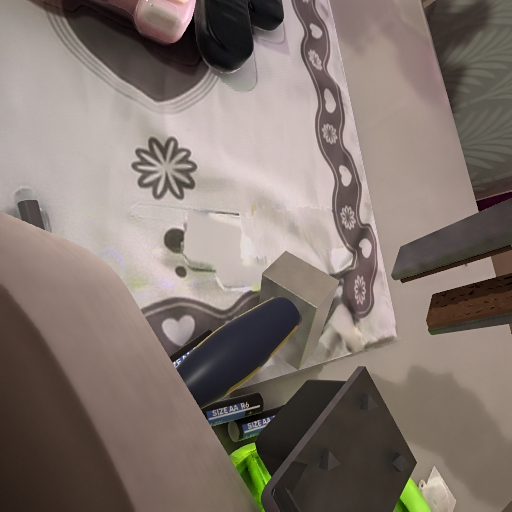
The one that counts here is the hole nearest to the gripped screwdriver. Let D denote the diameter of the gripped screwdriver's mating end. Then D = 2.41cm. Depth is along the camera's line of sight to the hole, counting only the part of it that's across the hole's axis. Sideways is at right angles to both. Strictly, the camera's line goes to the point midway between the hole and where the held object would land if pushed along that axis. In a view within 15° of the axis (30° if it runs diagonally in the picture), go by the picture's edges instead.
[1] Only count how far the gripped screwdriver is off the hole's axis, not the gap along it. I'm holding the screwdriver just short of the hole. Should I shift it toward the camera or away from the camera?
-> I should shift it away from the camera.
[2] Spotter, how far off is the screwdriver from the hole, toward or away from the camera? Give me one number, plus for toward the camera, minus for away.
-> +19 mm
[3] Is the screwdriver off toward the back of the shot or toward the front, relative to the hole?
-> Toward the front
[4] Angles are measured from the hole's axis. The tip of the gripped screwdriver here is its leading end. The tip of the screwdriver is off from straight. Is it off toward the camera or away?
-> away
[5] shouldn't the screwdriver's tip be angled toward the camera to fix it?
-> yes
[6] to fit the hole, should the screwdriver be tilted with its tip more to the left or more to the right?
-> left
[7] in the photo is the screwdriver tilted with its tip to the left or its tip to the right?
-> right
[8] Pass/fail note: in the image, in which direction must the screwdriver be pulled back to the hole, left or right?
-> Left
